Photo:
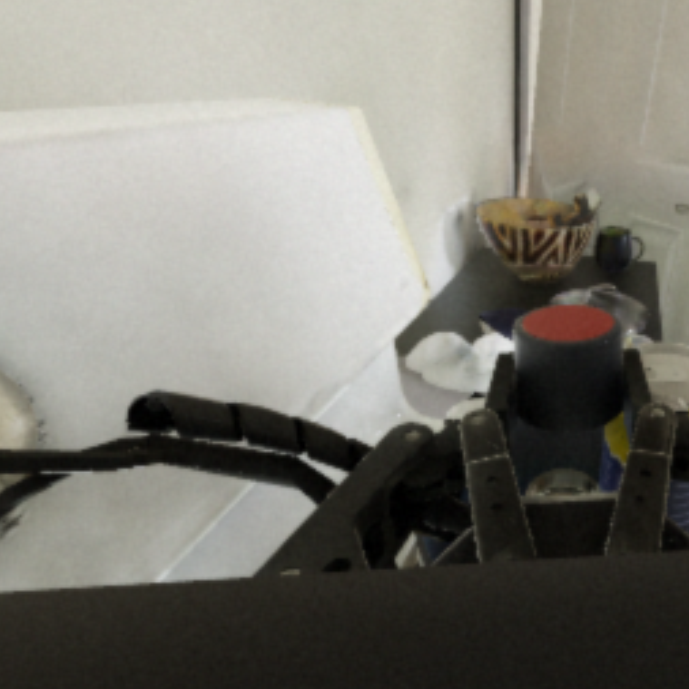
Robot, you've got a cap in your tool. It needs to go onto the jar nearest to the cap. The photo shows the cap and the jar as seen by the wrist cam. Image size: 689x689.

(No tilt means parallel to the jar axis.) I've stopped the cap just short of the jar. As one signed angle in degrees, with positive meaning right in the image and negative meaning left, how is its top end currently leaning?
-4°
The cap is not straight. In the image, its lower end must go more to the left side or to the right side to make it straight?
left
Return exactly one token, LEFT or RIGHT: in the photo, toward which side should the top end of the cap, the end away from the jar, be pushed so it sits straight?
RIGHT
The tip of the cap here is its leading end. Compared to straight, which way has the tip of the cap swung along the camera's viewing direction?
Toward the camera
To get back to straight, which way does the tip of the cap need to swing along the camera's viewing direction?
Away from the camera
